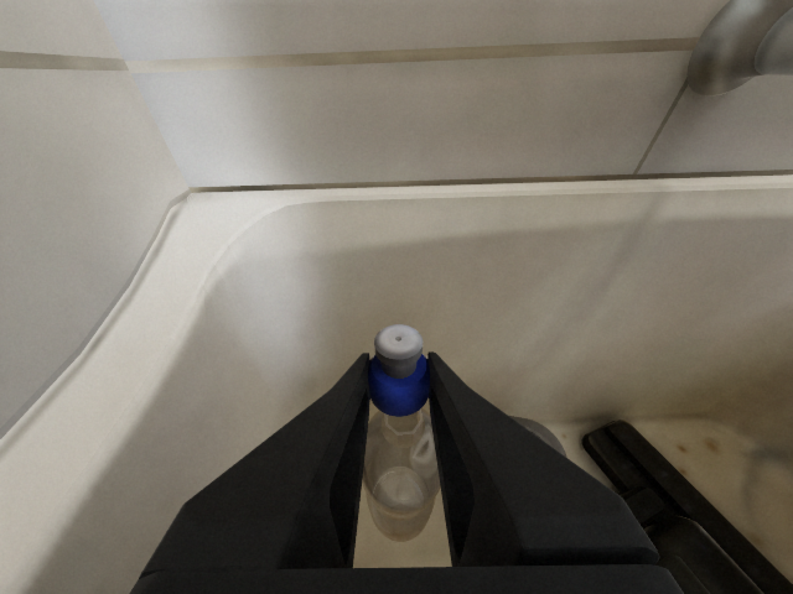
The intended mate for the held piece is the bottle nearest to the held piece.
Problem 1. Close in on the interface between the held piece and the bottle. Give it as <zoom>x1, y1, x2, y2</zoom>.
<zoom>280, 300, 460, 480</zoom>
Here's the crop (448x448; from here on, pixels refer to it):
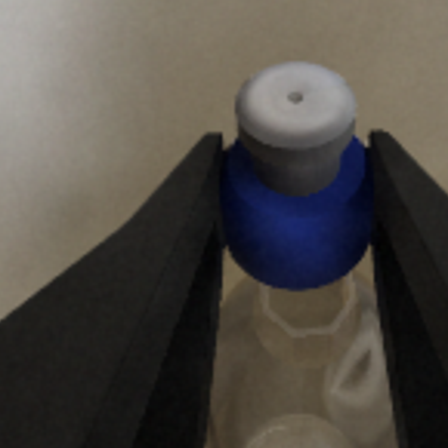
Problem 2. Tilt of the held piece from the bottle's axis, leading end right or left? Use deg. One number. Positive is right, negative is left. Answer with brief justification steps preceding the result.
Leading end at (297, 220)
30 mm back along its center line: (295, 97)
If it were straight, that would be at (298, 113)
The difference has a component of 3.6 px left
At about 6.74 px/mm, that's 3.6 / 6.74 = 0.5 mm
Its upper end leans asin(0.5 / 30) = 1° that way, so its leading end points right
=> 1
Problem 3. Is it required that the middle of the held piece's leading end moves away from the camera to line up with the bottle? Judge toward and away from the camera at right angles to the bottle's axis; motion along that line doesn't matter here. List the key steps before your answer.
Leading end at (297, 220), bottle at (307, 286)
Gap along the axis ≈ 30.7 mm
Pushed straight on, it lands at (296, 297)
Its miss has a component of 11.5 px towards the camera
Scale that way ≈ 4.77 px/mm
Offset = 11.5 / 4.77 = 2.4 mm
=> Yes
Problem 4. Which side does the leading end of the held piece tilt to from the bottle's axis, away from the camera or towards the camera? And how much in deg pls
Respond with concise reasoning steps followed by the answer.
Leading end at (297, 220)
30 mm back along its center line: (295, 97)
If it were straight, that would be at (298, 113)
The difference has a component of 16.6 px away from the camera
At about 5.27 px/mm, that's 16.6 / 5.27 = 3.1 mm
Its upper end leans asin(3.1 / 30) = 6° that way, so its leading end points towards the camera
=> Towards, 6 deg
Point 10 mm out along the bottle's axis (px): (308, 263)
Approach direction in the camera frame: [0.00, 0.75, 0.66]
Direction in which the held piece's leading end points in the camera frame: [0.02, 0.82, 0.57]
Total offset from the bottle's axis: 3.3 mm
